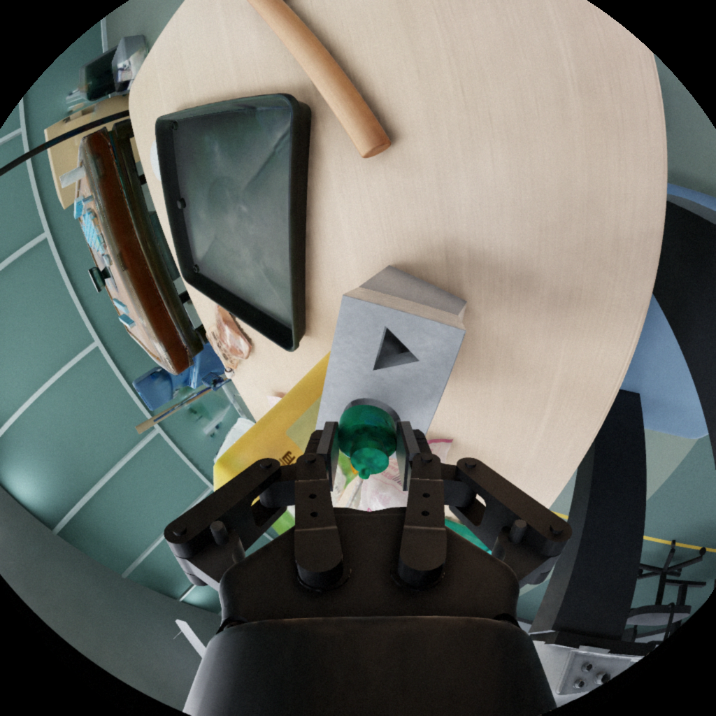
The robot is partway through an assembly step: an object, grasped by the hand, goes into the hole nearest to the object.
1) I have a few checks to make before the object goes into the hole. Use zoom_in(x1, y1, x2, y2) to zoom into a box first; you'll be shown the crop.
zoom_in(310, 350, 440, 480)
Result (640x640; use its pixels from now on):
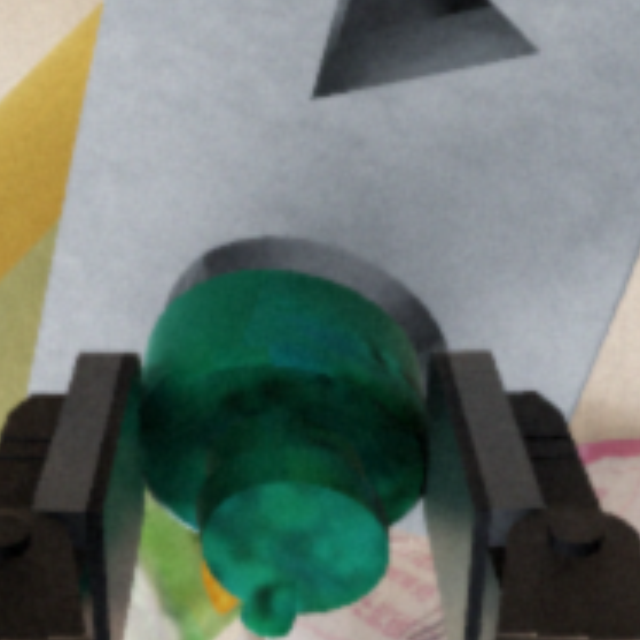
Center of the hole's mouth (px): [306, 350]
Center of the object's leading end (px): [283, 373]
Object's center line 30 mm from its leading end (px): [292, 516]
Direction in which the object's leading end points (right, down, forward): [-0.01, -0.31, 0.95]
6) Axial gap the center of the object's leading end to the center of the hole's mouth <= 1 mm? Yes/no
No
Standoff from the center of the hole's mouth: 13.9 mm
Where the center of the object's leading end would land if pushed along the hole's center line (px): [302, 318]
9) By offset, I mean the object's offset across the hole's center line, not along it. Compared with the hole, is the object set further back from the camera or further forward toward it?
Further forward
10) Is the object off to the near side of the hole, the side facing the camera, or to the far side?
near
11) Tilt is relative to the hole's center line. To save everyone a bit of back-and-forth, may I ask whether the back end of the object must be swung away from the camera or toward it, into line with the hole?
Away
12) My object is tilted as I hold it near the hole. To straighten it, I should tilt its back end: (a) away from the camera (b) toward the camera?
a
